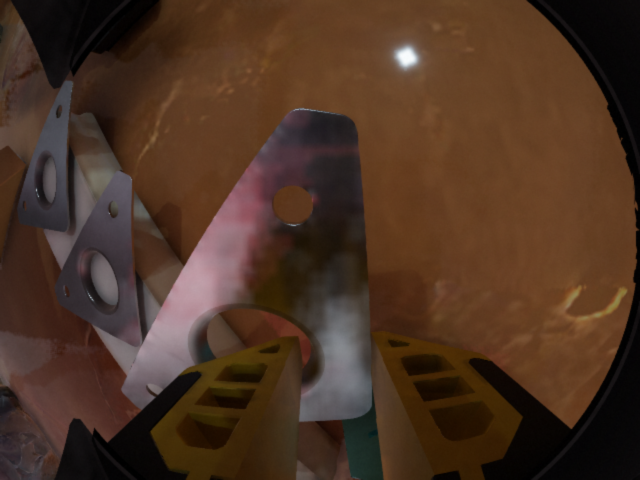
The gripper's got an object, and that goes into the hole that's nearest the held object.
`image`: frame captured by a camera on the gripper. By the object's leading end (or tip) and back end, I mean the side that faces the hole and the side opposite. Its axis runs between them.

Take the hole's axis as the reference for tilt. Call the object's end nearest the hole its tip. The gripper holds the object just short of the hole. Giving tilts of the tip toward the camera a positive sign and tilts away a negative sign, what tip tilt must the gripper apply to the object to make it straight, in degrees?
-11.5°
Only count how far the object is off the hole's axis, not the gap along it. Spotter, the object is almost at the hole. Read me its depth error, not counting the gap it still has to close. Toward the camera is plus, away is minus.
+3.0 mm
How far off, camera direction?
3.0 mm too close to the camera.
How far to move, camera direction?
3.0 mm away from the camera.
